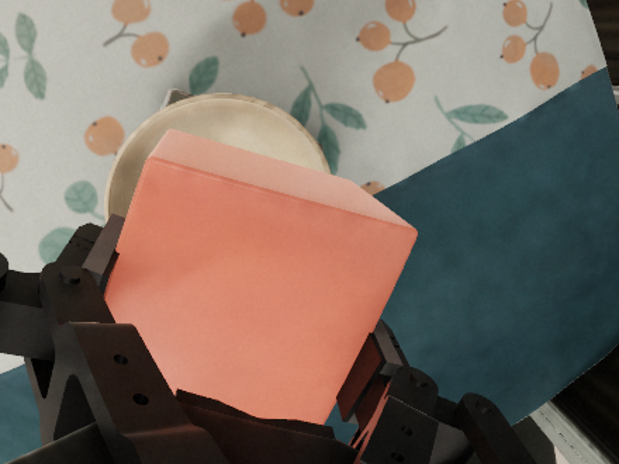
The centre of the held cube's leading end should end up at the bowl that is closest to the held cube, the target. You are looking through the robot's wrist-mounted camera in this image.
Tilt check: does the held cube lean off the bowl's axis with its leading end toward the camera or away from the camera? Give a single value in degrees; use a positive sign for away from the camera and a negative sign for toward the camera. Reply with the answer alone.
2
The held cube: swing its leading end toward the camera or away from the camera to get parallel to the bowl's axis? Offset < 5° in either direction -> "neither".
neither
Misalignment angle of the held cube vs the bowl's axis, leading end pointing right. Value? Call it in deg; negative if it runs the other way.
1
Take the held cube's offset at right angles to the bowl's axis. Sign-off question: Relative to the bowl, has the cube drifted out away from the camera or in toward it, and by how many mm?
In toward the camera, 6 mm
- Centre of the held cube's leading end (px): x=227, y=244
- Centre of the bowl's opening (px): x=221, y=212
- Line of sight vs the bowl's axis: 17°
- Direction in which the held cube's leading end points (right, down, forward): [-0.11, -0.15, 0.98]
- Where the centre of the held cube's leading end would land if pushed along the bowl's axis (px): x=219, y=200
